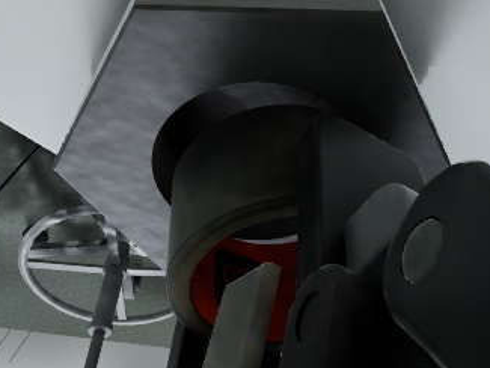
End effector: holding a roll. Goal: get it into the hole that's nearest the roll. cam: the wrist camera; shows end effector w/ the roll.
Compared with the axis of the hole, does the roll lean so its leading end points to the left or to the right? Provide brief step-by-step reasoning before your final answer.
Leading end at [277, 188]
20 mm back along its center line: [288, 259]
If it were straight, that would be at [280, 260]
The difference has a component of 8.1 px to the right
At about 5.18 px/mm, that's 8.1 / 5.18 = 1.6 mm
Its back end leans asin(1.6 / 20) = 5° that way, so its leading end points to the left
Answer: left
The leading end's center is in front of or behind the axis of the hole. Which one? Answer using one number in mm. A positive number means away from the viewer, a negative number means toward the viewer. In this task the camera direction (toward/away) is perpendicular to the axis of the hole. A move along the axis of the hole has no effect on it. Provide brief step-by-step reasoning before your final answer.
Leading end at [277, 188], hole at [257, 170]
Gap along the axis ≈ 2.8 mm
Pushed straight in, it lands at [277, 179]
Its miss has a component of 9.2 px away from the viewer
Scale that way ≈ 3.3 px/mm
Offset = 9.2 / 3.3 = 2.8 mm
Answer: 2.8
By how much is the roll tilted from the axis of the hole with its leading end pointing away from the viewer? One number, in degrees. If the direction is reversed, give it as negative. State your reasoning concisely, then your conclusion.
If it were straight, the roll would be seen about 44° from end-on
It's seen about 44° from end-on
Its back end leans 44 - 44 = 0°
Answer: 0
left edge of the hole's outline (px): [151, 172]
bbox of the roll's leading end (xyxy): [172, 103, 379, 255]
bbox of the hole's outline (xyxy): [152, 82, 361, 240]
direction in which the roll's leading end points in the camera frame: [-0.13, -0.61, 0.78]
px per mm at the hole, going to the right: 4.5
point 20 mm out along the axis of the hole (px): [257, 240]
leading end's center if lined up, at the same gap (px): [257, 179]
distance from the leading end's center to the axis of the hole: 5.2 mm
